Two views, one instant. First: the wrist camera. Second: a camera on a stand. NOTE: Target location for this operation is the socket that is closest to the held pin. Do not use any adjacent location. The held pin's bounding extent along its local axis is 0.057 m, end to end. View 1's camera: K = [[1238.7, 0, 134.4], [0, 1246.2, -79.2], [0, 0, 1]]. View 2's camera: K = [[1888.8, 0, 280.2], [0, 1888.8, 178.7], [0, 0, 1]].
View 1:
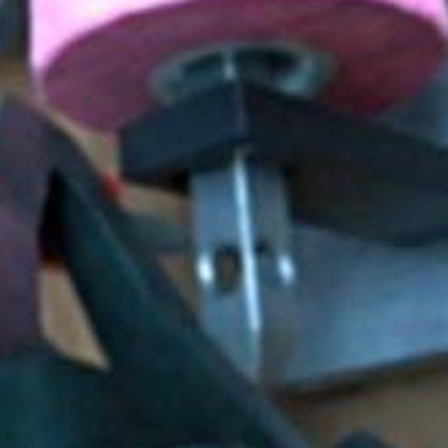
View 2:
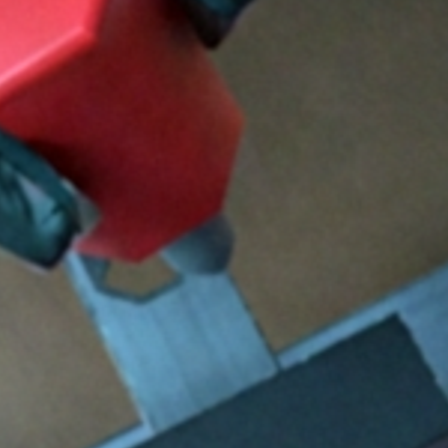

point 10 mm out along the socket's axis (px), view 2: [126, 205]
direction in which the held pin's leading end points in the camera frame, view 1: [0.59, 0.32, 0.74]
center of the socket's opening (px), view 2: [137, 247]
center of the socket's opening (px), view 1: [222, 267]
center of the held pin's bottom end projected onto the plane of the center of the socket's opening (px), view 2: [216, 269]
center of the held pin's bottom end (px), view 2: [215, 261]
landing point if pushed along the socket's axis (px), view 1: [198, 245]
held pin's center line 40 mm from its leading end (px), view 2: [69, 77]
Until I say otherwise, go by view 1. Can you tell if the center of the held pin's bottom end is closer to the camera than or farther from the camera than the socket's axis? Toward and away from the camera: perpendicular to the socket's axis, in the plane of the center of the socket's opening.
farther
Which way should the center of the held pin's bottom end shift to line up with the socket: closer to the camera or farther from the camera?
closer
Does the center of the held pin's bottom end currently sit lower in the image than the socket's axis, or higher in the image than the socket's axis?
higher
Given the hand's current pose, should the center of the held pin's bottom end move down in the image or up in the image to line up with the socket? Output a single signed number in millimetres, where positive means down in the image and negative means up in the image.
+2.7
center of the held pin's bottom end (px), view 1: [188, 243]
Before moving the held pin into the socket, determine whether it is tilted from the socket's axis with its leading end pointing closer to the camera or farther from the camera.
farther
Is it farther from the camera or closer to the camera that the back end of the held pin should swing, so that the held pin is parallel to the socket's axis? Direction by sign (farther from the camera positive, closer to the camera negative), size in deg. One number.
+10.1
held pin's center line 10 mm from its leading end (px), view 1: [152, 234]
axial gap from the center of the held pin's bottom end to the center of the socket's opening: 2.3 mm
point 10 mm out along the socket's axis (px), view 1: [177, 259]
